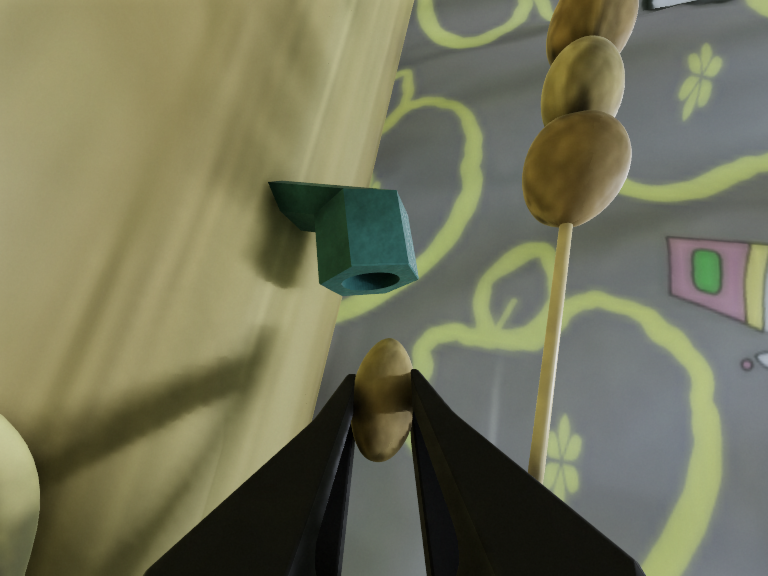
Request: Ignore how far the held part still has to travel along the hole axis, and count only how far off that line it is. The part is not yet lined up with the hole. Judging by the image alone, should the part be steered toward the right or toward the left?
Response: Toward the left
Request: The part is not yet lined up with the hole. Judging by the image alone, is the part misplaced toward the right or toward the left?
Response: Toward the right
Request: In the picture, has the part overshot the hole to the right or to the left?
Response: It has overshot to the right.
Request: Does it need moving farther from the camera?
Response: No.
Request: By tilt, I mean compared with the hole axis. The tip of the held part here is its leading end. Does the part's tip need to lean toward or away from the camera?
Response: It needs to lean toward the camera.
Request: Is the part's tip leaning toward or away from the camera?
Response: It's leaning away from the camera.
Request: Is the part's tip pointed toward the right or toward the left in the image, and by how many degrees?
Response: Toward the right, 14°
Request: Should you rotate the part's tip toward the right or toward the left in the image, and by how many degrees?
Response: Toward the left, 14°
